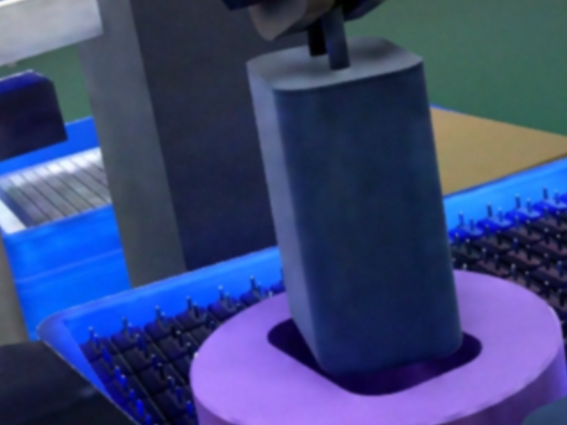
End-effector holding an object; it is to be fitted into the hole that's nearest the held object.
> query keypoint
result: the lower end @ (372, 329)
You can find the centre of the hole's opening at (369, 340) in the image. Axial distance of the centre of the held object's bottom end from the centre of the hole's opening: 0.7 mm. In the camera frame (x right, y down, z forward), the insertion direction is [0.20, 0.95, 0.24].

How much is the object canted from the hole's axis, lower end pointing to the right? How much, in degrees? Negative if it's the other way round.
-1
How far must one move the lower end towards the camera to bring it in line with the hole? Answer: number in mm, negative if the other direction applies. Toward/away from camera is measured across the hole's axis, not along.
2.6
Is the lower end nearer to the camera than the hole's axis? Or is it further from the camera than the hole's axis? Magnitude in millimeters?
further, 2.6 mm
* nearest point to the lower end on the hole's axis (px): (368, 336)
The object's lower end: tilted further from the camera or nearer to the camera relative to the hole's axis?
nearer
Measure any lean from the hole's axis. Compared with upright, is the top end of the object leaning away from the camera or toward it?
away
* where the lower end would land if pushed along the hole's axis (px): (373, 333)
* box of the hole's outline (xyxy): [266, 294, 481, 395]
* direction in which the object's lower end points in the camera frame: [0.18, 0.96, 0.22]
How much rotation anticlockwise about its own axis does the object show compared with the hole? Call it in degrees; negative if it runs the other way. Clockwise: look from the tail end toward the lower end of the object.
-19
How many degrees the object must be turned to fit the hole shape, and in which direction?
19° counterclockwise
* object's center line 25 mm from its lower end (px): (350, 191)
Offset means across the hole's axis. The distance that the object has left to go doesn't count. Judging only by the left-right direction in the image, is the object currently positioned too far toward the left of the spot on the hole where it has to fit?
No
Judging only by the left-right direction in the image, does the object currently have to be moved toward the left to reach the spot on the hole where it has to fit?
Yes
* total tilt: 2°
